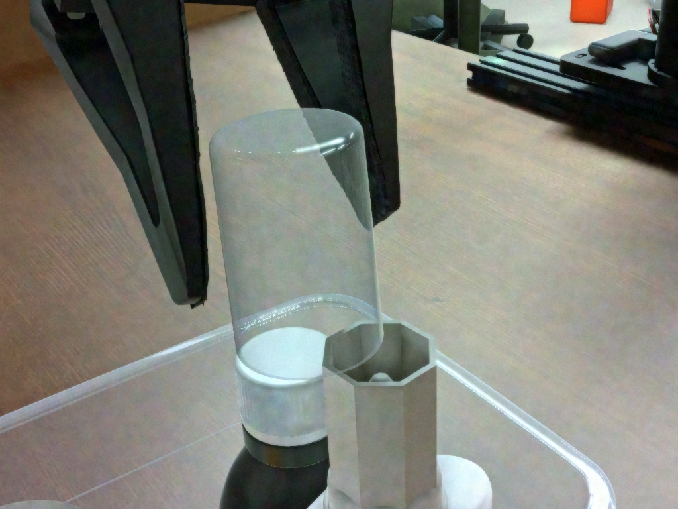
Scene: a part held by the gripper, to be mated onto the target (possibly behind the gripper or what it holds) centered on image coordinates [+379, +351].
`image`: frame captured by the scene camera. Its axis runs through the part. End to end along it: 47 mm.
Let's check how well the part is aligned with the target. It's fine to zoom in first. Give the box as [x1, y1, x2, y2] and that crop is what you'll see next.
[80, 60, 460, 440]
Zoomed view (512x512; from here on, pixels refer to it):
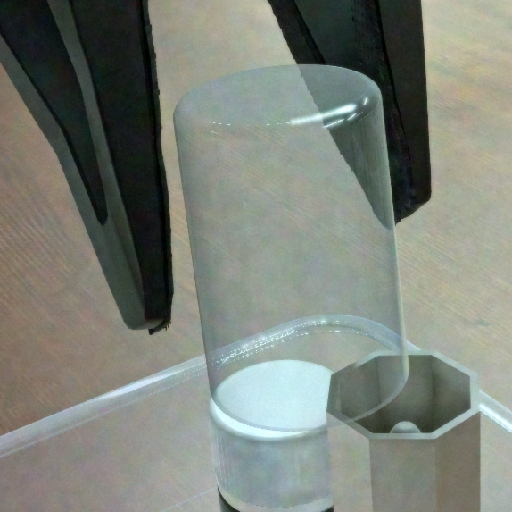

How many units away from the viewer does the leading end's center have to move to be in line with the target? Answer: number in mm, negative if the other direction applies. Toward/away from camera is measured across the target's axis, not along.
0.5

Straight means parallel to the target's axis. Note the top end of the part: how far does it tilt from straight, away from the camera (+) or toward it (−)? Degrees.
4°

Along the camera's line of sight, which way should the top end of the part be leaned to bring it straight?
Toward the camera
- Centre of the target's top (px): [403, 392]
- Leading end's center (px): [309, 375]
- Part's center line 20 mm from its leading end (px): [296, 262]
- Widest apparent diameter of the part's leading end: 200 px
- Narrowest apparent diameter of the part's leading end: 103 px
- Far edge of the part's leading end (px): [310, 327]
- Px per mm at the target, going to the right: 6.2
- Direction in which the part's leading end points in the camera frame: [0.09, 0.90, 0.44]
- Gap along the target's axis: 4.6 mm
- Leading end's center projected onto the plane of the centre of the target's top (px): [311, 399]
